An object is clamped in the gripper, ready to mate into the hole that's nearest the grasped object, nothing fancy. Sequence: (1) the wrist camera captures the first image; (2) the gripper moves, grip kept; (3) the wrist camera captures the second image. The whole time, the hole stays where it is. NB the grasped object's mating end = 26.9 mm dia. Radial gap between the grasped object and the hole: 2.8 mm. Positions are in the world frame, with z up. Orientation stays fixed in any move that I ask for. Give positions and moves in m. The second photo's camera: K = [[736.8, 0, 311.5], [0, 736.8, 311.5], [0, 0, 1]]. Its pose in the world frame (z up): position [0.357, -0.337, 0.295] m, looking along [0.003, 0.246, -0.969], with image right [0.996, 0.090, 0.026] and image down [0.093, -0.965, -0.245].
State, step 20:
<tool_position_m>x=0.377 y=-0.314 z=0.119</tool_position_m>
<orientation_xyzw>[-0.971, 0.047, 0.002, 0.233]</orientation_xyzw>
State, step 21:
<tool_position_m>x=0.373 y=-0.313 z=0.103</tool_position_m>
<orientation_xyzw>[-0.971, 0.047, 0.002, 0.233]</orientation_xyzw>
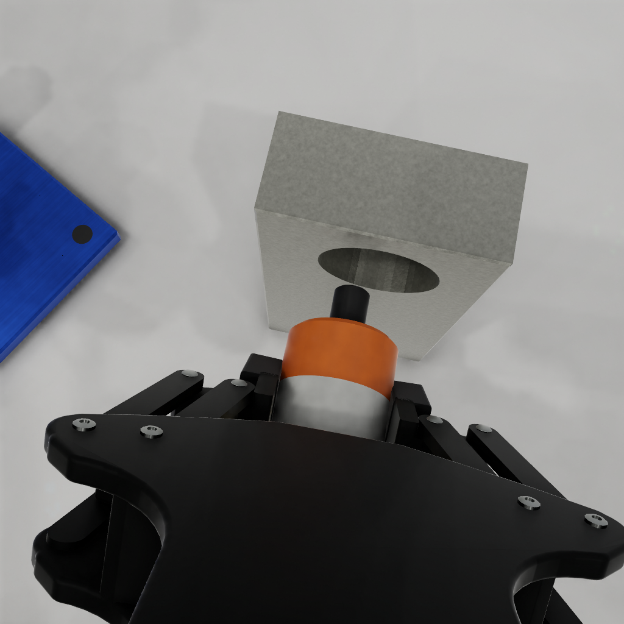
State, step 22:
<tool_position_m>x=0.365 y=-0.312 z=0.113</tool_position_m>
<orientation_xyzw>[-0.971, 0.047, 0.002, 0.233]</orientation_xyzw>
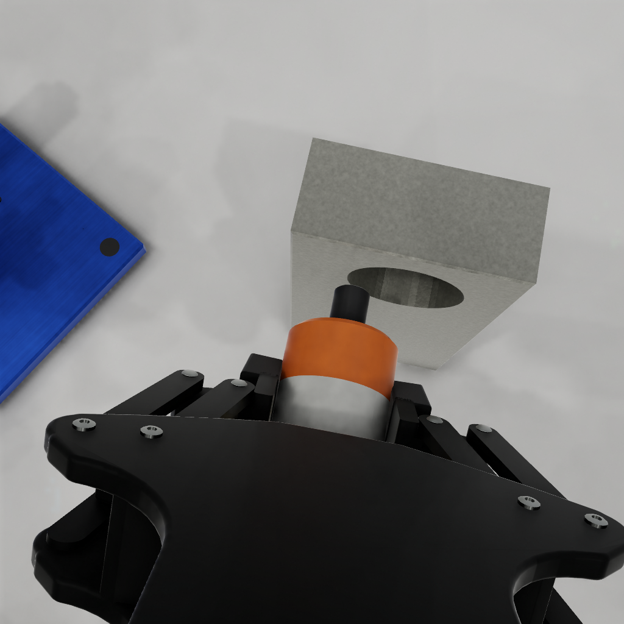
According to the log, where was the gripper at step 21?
x=0.373 y=-0.313 z=0.103

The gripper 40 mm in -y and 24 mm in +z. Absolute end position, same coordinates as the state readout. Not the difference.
x=0.365 y=-0.352 z=0.137

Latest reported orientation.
[-0.971, 0.047, 0.002, 0.233]
